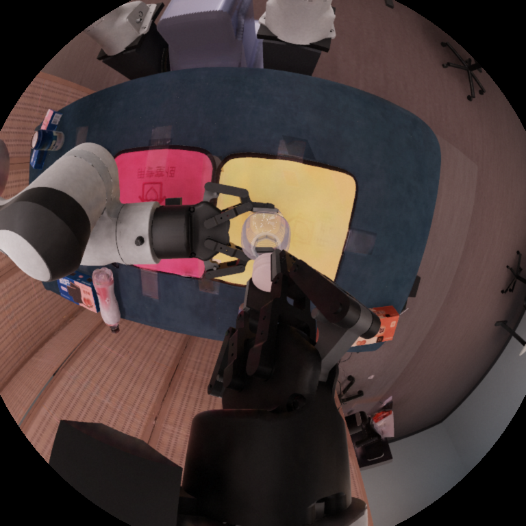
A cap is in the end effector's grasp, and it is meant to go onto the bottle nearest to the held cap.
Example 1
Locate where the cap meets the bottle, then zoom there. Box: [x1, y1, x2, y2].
[210, 210, 310, 310]
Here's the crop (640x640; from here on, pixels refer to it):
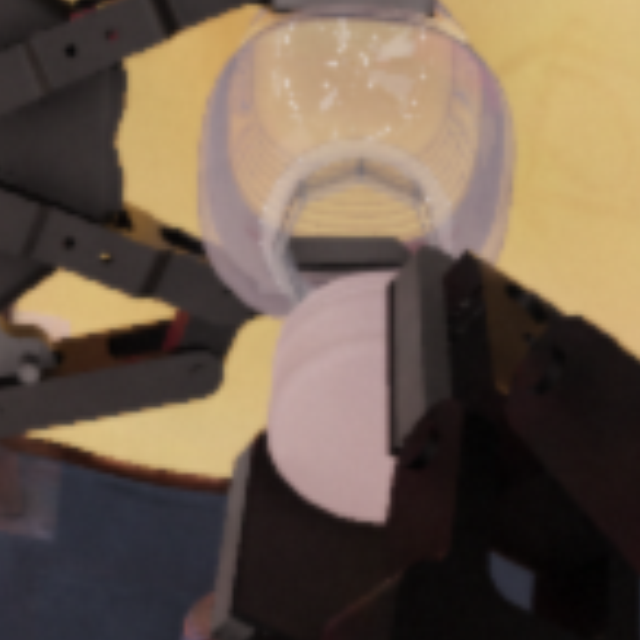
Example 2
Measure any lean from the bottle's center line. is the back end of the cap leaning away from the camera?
yes
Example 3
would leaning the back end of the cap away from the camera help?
no
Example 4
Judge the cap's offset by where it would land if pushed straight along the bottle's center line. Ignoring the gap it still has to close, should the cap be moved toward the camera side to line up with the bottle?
Yes
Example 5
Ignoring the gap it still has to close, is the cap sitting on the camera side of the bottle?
No
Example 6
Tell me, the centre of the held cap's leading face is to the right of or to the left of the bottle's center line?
Right
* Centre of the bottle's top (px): (357, 259)
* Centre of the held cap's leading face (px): (385, 364)
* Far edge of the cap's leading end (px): (388, 449)
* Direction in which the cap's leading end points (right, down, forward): [0.04, -0.58, 0.81]
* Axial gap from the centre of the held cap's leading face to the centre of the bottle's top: 18.2 mm
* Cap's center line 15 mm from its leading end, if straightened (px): (387, 405)
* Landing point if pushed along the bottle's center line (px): (383, 322)
